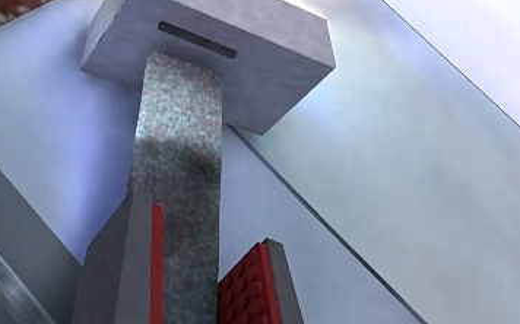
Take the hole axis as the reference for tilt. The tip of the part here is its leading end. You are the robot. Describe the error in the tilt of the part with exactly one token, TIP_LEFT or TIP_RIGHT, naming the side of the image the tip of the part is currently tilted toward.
TIP_RIGHT

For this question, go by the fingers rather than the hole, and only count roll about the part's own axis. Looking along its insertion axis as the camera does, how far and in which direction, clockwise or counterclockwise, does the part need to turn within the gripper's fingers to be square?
It needs to turn 6° clockwise in the fingers.

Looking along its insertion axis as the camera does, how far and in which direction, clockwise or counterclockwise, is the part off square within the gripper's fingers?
It's 6° counterclockwise off square in the fingers.

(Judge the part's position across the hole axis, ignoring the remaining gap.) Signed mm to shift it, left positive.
-4 mm

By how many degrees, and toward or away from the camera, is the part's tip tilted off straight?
2 degrees, toward the camera.

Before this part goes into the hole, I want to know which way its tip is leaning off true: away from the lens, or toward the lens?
Toward the lens

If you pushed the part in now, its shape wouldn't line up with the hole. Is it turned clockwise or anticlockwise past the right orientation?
It's turned anticlockwise past it.

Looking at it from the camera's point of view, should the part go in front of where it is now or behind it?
front

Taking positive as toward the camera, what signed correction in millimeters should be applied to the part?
+5 mm
